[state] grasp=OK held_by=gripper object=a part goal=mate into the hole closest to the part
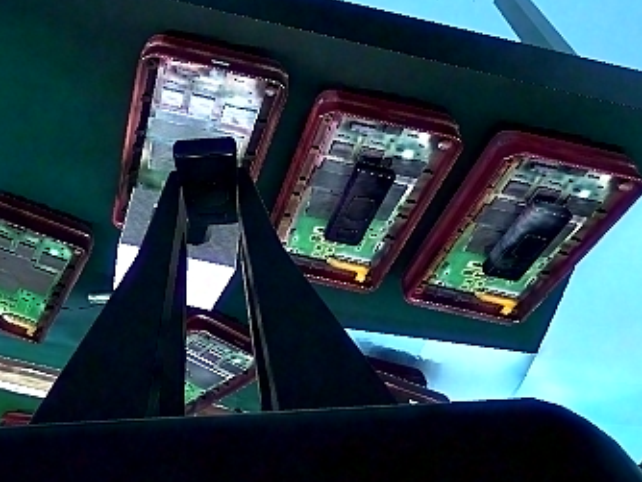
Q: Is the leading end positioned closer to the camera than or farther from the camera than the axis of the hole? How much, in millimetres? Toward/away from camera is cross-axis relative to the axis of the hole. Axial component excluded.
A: 1 mm closer

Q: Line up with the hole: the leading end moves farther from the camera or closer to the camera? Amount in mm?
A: 1 mm farther

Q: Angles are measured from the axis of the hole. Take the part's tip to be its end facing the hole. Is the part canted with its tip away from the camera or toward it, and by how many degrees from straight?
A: Tip away from the camera, 4.6°

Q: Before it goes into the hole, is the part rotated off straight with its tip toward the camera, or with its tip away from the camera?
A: It's rotated with its tip away from the camera.

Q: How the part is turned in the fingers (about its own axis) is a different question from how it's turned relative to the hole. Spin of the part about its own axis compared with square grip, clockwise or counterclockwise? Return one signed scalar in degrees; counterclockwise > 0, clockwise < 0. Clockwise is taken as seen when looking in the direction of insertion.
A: +0.6

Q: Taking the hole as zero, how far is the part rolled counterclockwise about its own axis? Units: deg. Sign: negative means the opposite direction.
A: +11.6

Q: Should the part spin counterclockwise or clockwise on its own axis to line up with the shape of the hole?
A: clockwise
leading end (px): (213, 218)
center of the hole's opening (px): (181, 224)
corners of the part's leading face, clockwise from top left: (187, 211), (238, 208), (239, 225), (188, 229)
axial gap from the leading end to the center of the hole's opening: 16 mm
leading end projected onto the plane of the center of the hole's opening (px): (205, 237)
